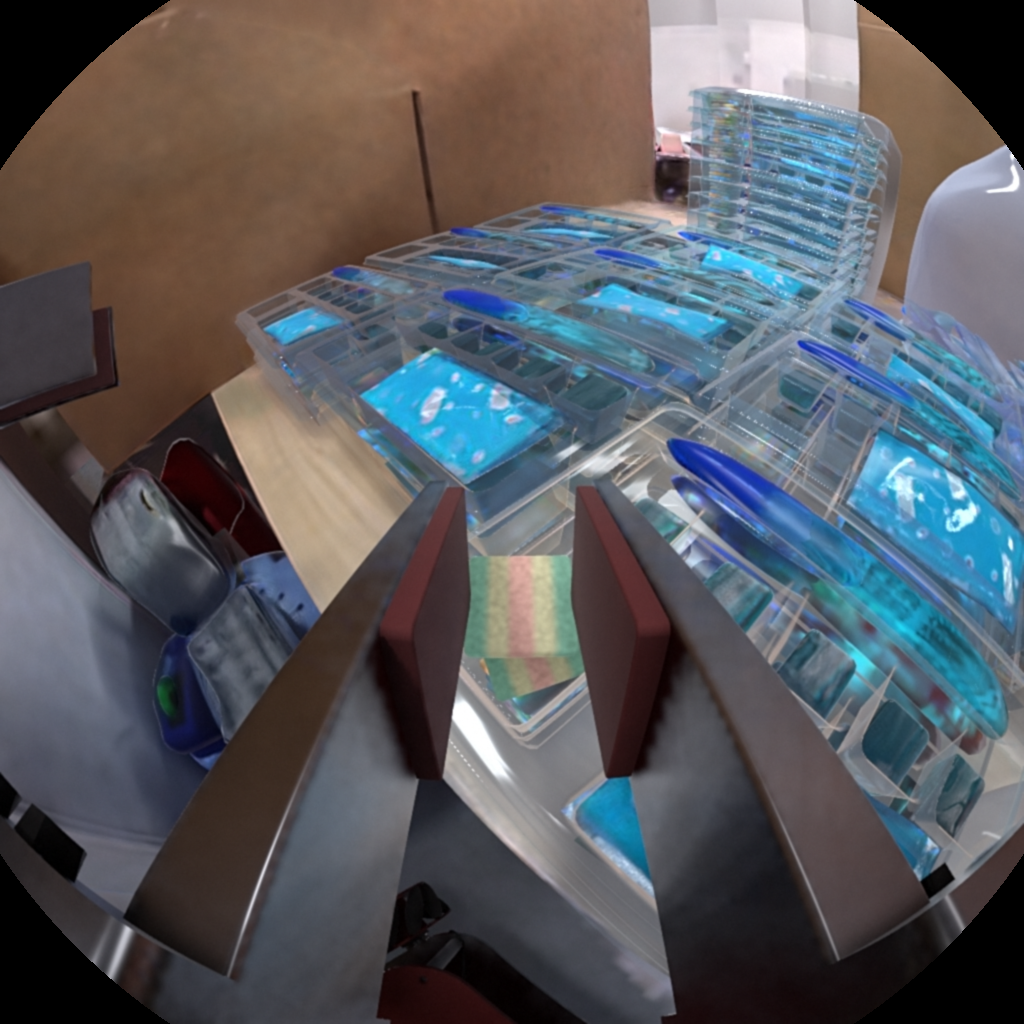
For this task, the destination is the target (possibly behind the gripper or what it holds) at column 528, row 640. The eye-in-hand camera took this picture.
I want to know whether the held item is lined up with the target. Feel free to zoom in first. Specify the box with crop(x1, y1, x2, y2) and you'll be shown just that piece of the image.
crop(370, 530, 610, 770)
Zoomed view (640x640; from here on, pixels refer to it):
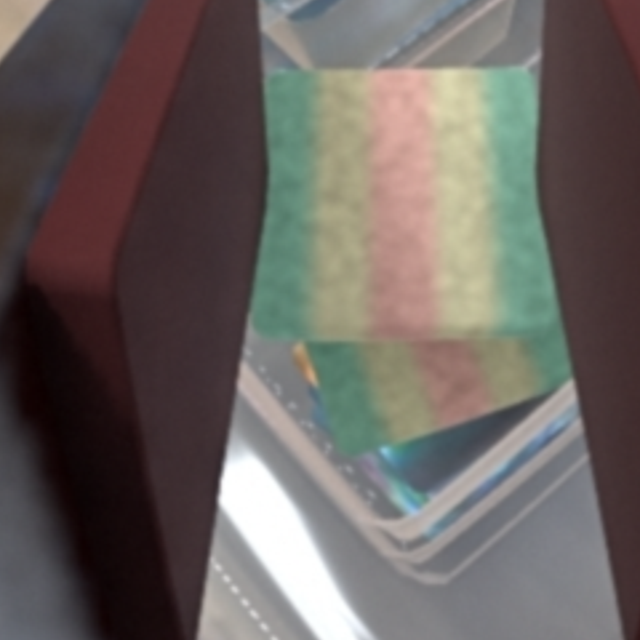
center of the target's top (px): (421,295)
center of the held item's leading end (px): (402,207)
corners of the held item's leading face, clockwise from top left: (268,87), (530,84), (555,339), (253,343)
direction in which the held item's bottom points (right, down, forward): [0.01, 0.66, 0.75]
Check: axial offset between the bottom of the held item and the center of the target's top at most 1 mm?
no
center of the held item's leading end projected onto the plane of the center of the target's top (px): (414,276)
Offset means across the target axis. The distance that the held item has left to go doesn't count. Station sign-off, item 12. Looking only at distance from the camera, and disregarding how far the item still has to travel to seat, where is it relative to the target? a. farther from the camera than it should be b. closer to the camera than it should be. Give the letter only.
a
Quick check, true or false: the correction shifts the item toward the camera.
True
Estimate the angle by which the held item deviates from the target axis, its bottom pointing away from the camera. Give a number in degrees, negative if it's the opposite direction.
0
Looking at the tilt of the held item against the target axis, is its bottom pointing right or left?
left
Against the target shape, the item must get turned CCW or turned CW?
CCW
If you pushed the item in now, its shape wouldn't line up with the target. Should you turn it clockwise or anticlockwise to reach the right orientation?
Turn it anticlockwise.
